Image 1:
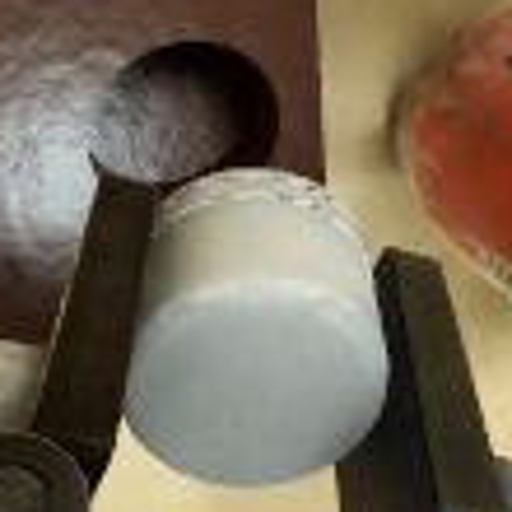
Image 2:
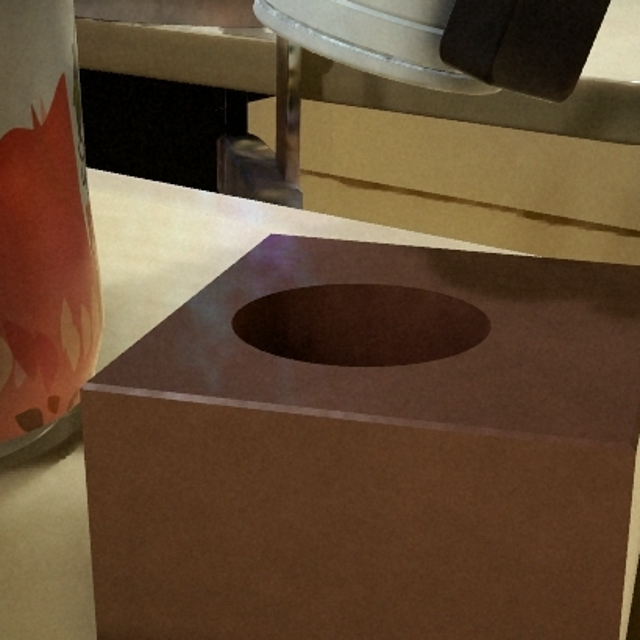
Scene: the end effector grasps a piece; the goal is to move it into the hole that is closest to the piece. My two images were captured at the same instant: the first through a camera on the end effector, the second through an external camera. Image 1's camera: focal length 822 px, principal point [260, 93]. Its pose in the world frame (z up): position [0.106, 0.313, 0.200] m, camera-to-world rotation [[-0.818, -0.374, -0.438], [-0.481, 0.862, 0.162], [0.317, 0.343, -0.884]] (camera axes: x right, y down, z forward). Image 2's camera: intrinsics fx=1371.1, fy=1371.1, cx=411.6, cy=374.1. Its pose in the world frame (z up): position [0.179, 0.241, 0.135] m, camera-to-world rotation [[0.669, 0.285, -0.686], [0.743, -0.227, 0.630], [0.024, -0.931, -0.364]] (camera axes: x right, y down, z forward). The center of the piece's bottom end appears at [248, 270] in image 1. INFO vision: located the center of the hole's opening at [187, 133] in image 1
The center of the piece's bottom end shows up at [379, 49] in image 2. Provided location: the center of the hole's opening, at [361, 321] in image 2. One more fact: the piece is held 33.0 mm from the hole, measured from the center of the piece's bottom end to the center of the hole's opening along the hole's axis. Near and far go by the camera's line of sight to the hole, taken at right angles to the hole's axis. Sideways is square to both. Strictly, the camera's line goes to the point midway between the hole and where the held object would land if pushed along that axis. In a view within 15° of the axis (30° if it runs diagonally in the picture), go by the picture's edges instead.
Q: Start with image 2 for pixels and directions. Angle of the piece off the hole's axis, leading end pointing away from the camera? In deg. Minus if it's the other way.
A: 4
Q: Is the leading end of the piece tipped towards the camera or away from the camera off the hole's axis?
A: Away
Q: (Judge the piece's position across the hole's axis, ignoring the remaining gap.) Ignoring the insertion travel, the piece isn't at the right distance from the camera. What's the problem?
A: It's too far from the camera.
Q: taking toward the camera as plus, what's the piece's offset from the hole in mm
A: -6 mm
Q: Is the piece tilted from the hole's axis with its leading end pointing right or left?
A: Left
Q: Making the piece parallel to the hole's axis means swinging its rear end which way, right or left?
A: Left
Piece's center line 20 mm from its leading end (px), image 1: [255, 375]
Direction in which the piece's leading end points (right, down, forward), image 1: [-0.05, -0.39, 0.92]
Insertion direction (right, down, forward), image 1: [-0.32, -0.34, 0.88]
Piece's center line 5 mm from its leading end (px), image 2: [391, 9]
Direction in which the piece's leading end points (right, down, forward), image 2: [-0.29, 0.87, 0.40]
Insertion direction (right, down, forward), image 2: [-0.02, 0.93, 0.36]
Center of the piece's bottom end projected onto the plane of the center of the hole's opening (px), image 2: [375, 307]
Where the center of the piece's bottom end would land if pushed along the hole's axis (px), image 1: [189, 165]
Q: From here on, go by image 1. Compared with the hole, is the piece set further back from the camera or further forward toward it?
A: Further back
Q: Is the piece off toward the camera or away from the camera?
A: away from the camera
